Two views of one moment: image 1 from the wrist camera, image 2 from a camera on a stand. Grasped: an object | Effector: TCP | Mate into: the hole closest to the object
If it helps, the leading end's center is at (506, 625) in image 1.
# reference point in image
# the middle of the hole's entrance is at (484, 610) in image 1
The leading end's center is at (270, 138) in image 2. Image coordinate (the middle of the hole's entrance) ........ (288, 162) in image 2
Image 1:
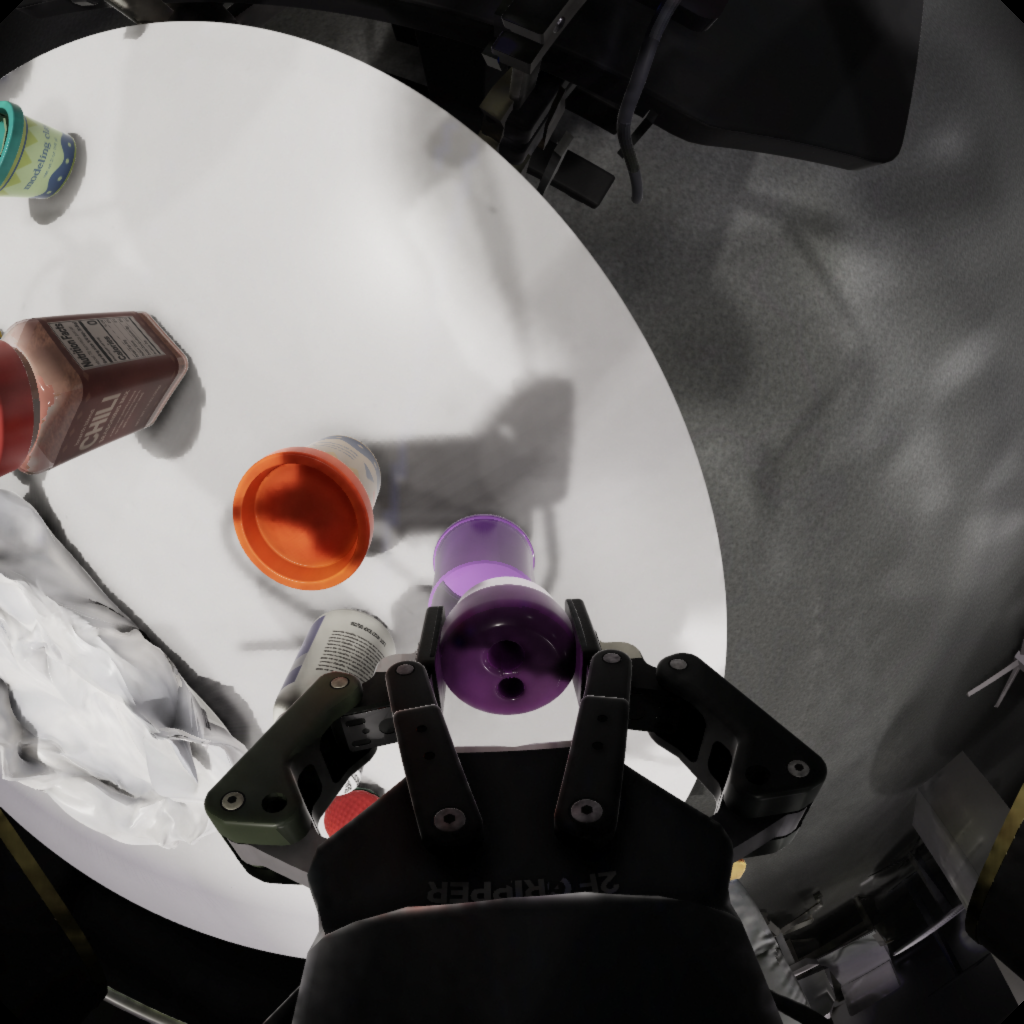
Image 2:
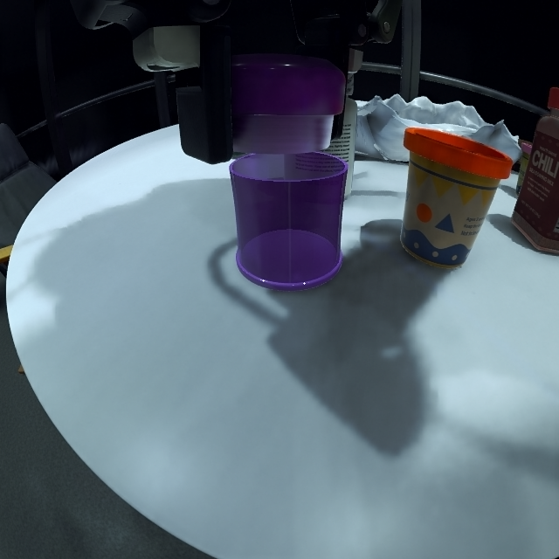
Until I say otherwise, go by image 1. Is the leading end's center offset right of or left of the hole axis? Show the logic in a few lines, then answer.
Leading end at (506, 625), hole at (484, 610)
Gap along the axis ≈ 10.1 mm
Pushed straight in, it lands at (505, 610)
Its miss has a component of 20.1 px right
Scale that way ≈ 2.62 px/mm
Offset = 20.1 / 2.62 = 7.7 mm
Answer: right
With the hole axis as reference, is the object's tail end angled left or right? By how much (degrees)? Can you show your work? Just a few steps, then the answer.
Leading end at (506, 625)
20 mm back along its center line: (508, 656)
If it were straight, that would be at (509, 659)
The difference has a component of 1.2 px left
At about 3.04 px/mm, that's 1.2 / 3.04 = 0.4 mm
Its tail end leans asin(0.4 / 20) = 1° that way, so its leading end points right
Answer: left, 1°
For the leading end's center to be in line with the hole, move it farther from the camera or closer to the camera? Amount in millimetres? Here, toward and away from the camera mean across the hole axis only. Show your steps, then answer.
Image 1: leading end at (506, 625), hole at (484, 610)
Image 2: leading end at (270, 138), hole at (288, 162)
Let g be the gap along the axis, d the offset away from image 1's camera, and s the offset to the right in image 1
s ≈ 7.7 mm
In image 1 it looks 5.6 mm out along the axis: 0.54 g + 0.84 d - 0.03 s = 5.6
In image 2 it looks 8.4 mm out along the axis: 0.96 g + 0.19 d - 0.18 s = 8.4
Solving: g = 10.1 mm, d = 0.4 mm
Answer: closer, 0.4 mm
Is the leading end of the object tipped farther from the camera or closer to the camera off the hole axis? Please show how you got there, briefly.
Leading end at (506, 625)
20 mm back along its center line: (508, 656)
If it were straight, that would be at (509, 659)
The difference has a component of 3.0 px closer to the camera
At about 2.34 px/mm, that's 3.0 / 2.34 = 1.3 mm
Its tail end leans asin(1.3 / 20) = 4° that way, so its leading end points farther from the camera
Answer: farther
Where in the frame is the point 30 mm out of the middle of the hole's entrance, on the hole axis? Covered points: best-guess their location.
(486, 659)
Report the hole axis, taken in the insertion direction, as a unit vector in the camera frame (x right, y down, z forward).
[-0.06, -0.36, 0.93]
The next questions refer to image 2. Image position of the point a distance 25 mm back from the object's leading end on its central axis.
(272, 67)
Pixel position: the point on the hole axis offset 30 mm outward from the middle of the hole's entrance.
(287, 81)
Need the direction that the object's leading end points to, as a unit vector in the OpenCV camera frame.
[-0.03, 0.75, 0.66]
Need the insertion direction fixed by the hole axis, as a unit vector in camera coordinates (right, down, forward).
[0.02, 0.77, 0.63]
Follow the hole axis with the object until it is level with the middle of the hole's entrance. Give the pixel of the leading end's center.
(271, 166)
